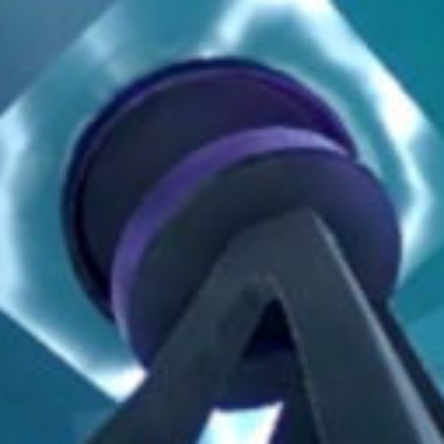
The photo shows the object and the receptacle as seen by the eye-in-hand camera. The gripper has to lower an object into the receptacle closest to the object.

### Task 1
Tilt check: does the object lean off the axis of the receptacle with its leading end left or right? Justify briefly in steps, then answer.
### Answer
Leading end at (248, 260)
10 mm back along its center line: (271, 286)
If it were straight, that would be at (263, 282)
The difference has a component of 7.7 px right
At about 5.36 px/mm, that's 7.7 / 5.36 = 1.4 mm
Its back end leans asin(1.4 / 10) = 8° that way, so its leading end points left
So: Left
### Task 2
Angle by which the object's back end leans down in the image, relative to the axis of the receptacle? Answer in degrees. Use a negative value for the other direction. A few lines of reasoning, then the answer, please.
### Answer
Leading end at (248, 260)
10 mm back along its center line: (271, 286)
If it were straight, that would be at (263, 282)
The difference has a component of 4.8 px down in the image
At about 4.97 px/mm, that's 4.8 / 4.97 = 1.0 mm
Its back end leans asin(1.0 / 10) = 6° that way, so its leading end points up in the image
So: 6
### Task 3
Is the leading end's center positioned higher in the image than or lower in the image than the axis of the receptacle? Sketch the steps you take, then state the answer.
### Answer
Leading end at (248, 260), receptacle at (221, 219)
Gap along the axis ≈ 11.3 mm
Pushed straight in, it lands at (232, 237)
Its miss has a component of 19.2 px down in the image
Scale that way ≈ 4.63 px/mm
Offset = 19.2 / 4.63 = 4.1 mm
So: Lower
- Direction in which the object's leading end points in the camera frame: [-0.42, -0.40, 0.82]
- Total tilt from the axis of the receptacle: 10°
